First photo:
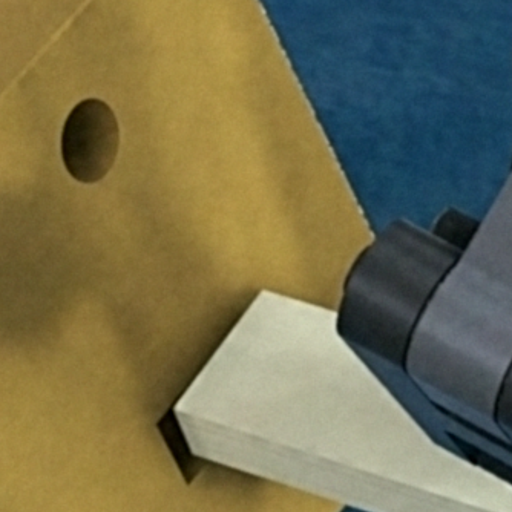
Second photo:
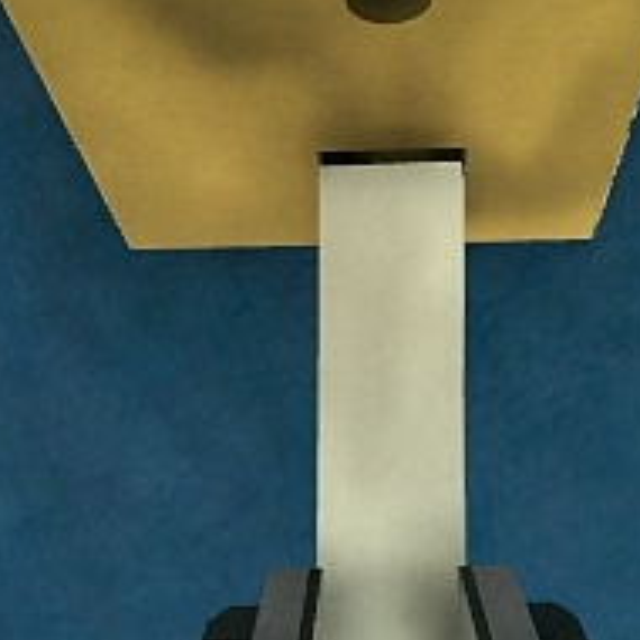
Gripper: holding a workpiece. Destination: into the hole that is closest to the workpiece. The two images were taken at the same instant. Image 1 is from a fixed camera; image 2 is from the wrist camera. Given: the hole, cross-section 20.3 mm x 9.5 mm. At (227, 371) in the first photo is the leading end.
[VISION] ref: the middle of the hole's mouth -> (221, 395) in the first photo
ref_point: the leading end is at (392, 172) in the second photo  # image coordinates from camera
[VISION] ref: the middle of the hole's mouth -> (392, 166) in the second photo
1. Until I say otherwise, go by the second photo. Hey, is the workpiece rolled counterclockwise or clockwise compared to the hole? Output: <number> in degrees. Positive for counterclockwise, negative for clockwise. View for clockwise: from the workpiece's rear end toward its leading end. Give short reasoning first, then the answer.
Across its leading end, its midline runs from (323, 175) to (462, 170)
Matched to the hole, that would run from (323, 173) to (462, 171)
So it's rolled about 5° counterclockwise
Answer: 5
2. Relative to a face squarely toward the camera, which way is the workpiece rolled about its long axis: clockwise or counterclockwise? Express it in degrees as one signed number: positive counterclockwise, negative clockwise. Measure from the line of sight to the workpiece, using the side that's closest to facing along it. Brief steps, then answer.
Across its leading end, its midline runs from (323, 175) to (462, 170)
Square to the camera, that would run from (323, 173) to (462, 171)
So it's rolled about 5° counterclockwise
Answer: 5
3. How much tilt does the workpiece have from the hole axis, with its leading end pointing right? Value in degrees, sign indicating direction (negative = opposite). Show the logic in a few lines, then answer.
Leading end at (392, 172)
50 mm back along its center line: (392, 546)
If it were straight, that would be at (397, 539)
The difference has a component of 4.9 px left
At about 7.87 px/mm, that's 4.9 / 7.87 = 0.6 mm
Its rear end leans asin(0.6 / 50) = 1° that way, so its leading end points right
Answer: 1
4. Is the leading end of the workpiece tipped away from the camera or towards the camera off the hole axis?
Towards
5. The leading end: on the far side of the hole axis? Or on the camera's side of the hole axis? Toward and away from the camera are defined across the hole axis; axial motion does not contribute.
Camera's side
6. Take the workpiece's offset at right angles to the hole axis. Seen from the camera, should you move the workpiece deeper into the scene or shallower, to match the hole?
Deeper
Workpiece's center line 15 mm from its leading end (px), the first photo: (335, 405)
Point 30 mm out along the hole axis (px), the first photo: (424, 423)
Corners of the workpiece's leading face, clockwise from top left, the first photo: (262, 289), (281, 335), (192, 454), (173, 408)
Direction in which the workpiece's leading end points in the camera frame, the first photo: [-0.81, -0.22, 0.54]
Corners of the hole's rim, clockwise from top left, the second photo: (316, 151), (467, 147), (464, 180), (321, 184)
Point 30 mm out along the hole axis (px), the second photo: (395, 372)
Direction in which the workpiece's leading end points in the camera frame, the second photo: [0.00, -1.00, 0.08]
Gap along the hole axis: 3.0 mm
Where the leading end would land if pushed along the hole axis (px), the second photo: (392, 152)
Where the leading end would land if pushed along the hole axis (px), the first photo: (207, 369)
